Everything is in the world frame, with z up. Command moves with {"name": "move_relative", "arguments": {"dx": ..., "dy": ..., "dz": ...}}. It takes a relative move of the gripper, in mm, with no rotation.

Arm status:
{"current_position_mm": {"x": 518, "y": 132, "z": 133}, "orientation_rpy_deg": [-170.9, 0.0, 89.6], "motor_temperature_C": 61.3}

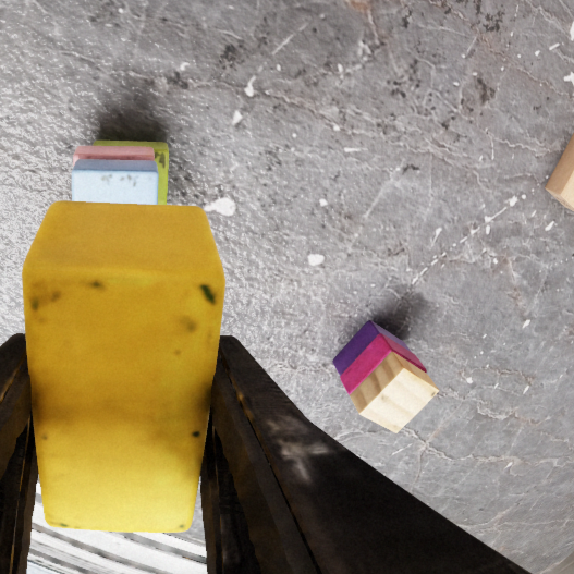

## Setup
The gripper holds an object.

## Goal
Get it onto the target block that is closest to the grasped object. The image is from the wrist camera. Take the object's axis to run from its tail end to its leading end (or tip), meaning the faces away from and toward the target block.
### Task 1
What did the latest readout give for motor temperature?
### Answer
61.3 C

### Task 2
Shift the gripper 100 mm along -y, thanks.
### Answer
{"name": "move_relative", "arguments": {"dx": 0, "dy": -100, "dz": 0}}
